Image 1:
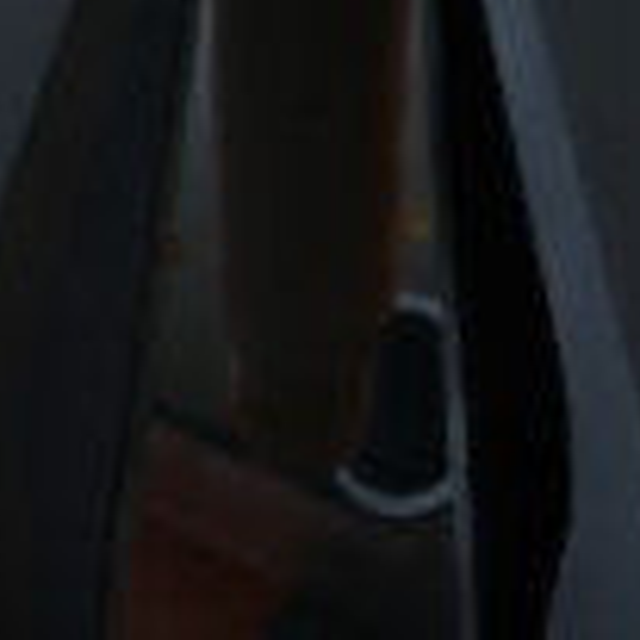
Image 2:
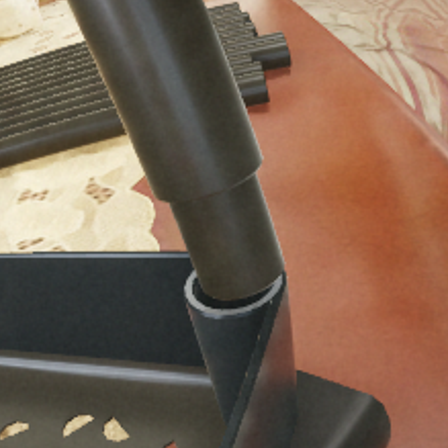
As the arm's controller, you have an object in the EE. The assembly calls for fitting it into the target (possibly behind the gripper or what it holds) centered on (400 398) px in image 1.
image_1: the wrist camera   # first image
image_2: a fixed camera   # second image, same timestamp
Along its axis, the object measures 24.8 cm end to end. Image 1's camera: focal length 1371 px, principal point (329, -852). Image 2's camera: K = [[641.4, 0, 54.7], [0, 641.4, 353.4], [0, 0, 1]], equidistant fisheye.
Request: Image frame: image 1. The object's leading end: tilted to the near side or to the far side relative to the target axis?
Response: near side

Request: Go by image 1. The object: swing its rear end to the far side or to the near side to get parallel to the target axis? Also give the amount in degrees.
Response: near side, 3°
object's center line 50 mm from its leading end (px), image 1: (312, 23)

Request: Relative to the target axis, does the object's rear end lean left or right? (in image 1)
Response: right
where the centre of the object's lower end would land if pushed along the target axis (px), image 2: (251, 311)

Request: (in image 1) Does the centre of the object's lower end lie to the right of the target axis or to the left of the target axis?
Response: left

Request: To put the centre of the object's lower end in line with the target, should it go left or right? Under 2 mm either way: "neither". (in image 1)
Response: right
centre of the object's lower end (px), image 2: (244, 277)
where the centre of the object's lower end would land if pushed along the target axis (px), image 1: (313, 429)
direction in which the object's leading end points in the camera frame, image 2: [0.42, 0.79, 0.45]
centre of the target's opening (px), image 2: (233, 281)
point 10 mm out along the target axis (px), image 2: (222, 233)
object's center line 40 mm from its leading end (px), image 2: (147, 27)
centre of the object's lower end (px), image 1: (302, 395)

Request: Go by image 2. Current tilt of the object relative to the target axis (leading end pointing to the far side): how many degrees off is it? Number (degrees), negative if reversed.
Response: -10

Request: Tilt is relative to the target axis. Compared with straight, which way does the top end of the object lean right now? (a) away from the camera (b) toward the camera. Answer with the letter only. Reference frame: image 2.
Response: a

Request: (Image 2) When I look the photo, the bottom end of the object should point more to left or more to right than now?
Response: left

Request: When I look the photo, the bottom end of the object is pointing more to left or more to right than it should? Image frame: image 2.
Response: right
